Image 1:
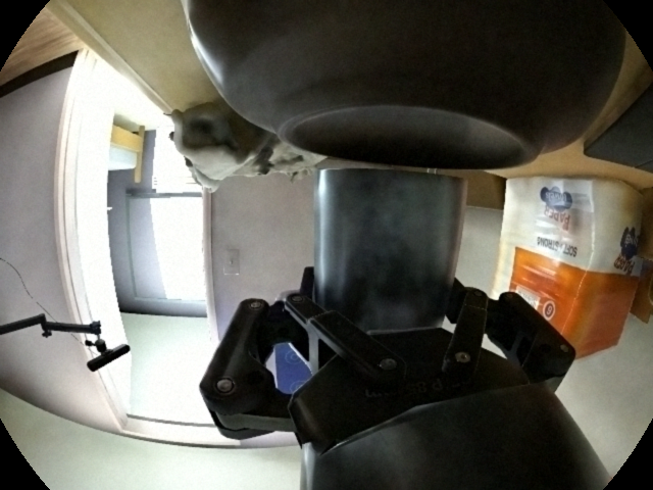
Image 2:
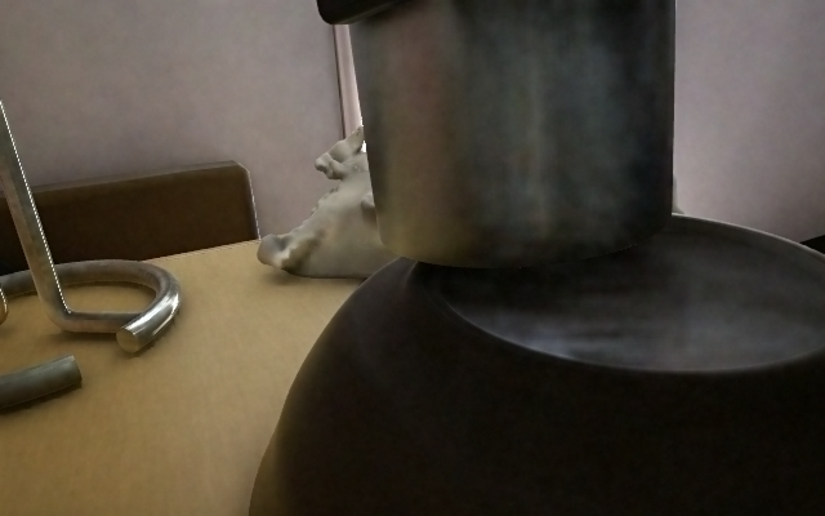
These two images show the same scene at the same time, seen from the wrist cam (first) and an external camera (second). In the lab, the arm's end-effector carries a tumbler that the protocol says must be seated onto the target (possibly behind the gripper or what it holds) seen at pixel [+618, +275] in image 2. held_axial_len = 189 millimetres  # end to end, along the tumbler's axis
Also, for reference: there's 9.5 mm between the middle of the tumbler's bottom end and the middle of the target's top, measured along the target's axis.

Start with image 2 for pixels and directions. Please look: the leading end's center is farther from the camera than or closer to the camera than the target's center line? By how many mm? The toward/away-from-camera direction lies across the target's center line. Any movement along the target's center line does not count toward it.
Farther, 17 mm
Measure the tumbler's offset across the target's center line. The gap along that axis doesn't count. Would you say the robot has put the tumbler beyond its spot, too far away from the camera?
Yes
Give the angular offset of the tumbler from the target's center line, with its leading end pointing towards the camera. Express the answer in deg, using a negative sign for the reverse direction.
1
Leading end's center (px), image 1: (391, 172)
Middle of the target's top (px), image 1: (408, 143)
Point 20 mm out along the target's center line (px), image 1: (405, 191)
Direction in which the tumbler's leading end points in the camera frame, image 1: [0.02, -0.97, -0.26]
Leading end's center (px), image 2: (517, 216)
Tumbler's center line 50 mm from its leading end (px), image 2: (504, 30)
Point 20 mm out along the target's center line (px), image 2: (625, 199)
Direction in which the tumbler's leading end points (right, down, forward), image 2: [0.13, 0.93, 0.33]
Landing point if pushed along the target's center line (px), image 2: (517, 247)
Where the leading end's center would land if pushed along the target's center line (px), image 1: (392, 155)
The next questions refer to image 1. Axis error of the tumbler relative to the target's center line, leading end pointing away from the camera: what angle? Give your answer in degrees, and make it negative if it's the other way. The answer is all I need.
-5
